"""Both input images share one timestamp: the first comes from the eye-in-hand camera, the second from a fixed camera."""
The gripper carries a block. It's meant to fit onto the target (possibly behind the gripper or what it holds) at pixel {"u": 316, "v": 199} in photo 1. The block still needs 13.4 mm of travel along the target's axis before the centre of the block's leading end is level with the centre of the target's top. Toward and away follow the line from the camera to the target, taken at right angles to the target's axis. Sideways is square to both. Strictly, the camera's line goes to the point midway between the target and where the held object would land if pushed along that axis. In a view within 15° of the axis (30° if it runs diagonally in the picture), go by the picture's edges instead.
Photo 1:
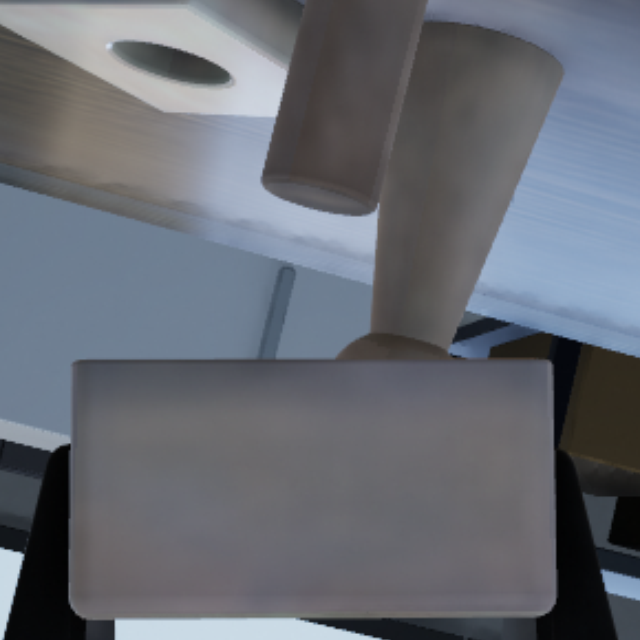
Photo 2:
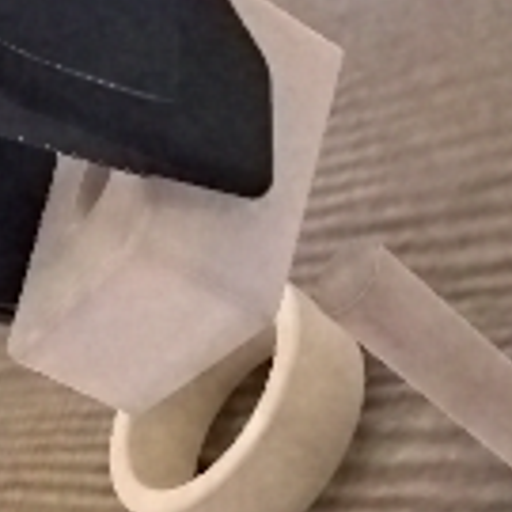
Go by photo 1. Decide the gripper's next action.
Swing the block's rear end 14° left, pivoting on its leading end. Move the block 2.6 mm left and 4.5 mm farther from the camera. Then slide it straight on.
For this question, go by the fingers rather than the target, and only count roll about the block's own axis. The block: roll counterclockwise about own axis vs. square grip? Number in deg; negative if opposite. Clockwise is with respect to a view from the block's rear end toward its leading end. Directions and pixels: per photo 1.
-1
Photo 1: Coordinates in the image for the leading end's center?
(310, 381)
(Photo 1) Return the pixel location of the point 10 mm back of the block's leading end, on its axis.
(310, 527)
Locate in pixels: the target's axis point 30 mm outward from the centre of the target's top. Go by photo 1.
(216, 607)
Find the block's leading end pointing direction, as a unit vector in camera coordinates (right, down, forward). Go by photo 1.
[-0.01, -1.00, 0.10]
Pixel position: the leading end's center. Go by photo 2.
(230, 249)
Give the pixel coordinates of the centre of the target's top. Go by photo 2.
(345, 273)
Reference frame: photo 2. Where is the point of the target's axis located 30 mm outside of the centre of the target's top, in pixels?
(139, 99)
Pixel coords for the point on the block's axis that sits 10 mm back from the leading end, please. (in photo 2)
(146, 201)
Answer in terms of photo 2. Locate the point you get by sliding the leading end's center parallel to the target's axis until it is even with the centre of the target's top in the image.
(318, 318)
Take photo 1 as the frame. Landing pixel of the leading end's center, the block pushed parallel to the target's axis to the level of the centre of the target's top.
(355, 195)
